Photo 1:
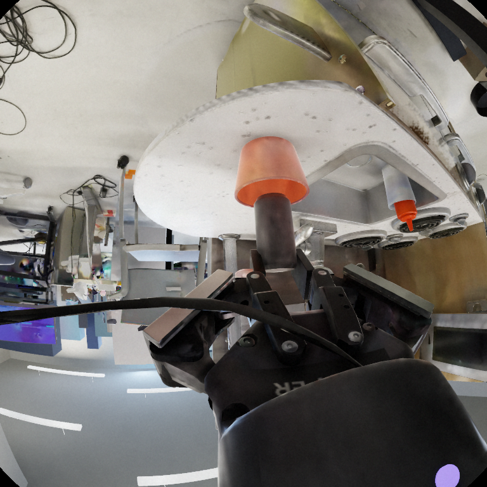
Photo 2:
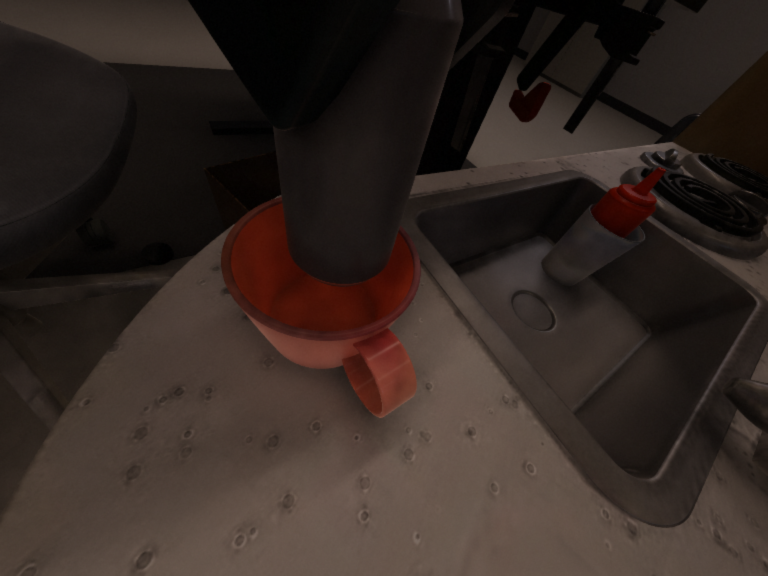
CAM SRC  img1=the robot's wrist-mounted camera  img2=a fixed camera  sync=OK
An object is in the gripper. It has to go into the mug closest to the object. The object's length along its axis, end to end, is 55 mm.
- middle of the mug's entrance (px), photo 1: [272, 195]
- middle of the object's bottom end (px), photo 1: [271, 199]
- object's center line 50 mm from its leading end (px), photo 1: [277, 263]
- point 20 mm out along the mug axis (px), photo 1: [274, 220]
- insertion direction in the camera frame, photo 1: [-0.04, -0.98, 0.21]
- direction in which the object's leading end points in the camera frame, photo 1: [-0.05, -0.97, 0.24]
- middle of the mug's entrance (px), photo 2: [330, 250]
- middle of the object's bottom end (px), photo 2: [340, 254]
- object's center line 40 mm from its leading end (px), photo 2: [356, 90]
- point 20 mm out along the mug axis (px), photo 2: [334, 192]
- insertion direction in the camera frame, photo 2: [-0.21, 0.58, 0.79]
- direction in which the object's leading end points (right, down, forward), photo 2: [-0.20, 0.60, 0.77]
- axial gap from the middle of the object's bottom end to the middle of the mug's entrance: 1.4 mm
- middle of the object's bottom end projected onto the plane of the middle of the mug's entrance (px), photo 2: [339, 257]
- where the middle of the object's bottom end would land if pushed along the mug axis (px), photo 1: [271, 197]

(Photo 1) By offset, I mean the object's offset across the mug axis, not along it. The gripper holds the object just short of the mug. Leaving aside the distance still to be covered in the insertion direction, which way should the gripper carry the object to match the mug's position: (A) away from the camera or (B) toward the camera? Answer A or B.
B

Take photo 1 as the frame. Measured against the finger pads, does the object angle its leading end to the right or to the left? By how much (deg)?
left, 1°

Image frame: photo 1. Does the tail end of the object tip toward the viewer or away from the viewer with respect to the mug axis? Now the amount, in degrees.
toward, 2°

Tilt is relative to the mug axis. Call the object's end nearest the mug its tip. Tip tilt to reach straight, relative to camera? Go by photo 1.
2° toward the camera.

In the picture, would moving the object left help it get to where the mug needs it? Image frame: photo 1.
No

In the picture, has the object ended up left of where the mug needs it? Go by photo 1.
Yes

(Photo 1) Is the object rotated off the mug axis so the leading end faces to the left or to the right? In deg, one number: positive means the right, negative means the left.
-1
